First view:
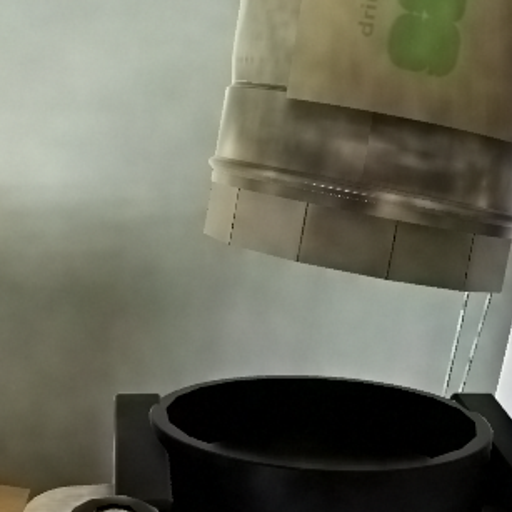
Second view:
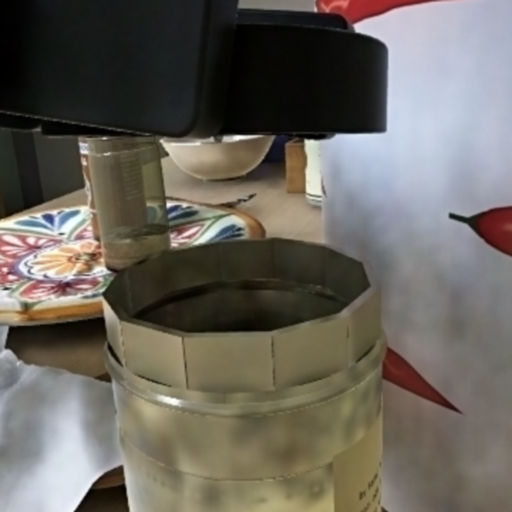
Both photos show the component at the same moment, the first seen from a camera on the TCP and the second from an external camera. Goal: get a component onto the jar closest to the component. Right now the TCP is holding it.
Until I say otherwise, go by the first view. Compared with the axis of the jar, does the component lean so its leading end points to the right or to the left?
left

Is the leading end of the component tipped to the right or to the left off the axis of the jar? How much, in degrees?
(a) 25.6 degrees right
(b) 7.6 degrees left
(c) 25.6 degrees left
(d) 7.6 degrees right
b

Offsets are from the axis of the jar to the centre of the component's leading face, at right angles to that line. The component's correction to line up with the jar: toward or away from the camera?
Away

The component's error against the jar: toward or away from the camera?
Toward

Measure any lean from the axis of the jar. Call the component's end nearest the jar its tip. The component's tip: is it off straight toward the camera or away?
Toward, by 2.6°.

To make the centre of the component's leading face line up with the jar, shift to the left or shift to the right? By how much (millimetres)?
0.2 mm right

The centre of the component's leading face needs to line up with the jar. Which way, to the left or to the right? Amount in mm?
0.2 mm right
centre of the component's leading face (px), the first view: x=321, y=415
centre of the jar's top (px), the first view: x=354, y=259
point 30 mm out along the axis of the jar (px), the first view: x=314, y=456
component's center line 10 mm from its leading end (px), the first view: x=317, y=480
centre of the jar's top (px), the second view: x=238, y=277
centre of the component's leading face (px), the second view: x=212, y=135
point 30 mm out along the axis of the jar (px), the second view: x=225, y=86
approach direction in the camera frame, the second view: [0.08, 0.95, 0.29]
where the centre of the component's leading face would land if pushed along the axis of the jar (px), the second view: x=223, y=278
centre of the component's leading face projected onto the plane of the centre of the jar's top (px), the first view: x=352, y=260
